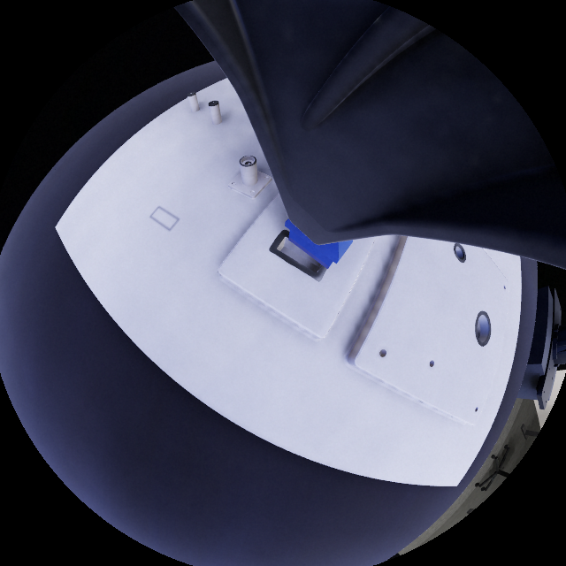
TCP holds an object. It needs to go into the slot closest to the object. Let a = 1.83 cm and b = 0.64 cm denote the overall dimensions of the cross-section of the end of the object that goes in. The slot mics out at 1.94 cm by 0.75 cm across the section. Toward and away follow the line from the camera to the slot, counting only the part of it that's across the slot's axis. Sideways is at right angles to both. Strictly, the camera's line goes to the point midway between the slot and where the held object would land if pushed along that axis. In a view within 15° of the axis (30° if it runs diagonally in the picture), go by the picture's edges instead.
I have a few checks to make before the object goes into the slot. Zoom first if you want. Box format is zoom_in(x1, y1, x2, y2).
zoom_in(260, 210, 360, 310)
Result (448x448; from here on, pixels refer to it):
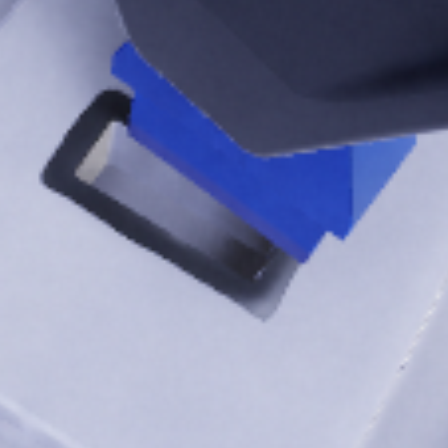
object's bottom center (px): (236, 172)
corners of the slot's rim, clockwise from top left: (115, 113), (294, 221), (254, 286), (70, 173)
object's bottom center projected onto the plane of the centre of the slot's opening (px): (220, 206)

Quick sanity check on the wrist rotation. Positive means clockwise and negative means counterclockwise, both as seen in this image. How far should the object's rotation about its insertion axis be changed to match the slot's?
-7°

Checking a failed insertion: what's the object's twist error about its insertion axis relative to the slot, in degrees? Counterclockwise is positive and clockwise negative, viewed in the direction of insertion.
-7°

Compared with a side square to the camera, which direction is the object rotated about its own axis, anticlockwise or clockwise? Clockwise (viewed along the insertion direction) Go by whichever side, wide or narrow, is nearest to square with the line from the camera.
clockwise

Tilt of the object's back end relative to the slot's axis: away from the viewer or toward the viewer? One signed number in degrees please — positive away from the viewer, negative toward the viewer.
+3

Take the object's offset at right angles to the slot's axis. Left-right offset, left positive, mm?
-3.4 mm

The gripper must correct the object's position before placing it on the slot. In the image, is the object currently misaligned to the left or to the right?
To the right

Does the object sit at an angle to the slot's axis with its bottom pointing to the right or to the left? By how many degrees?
right, 1 degree
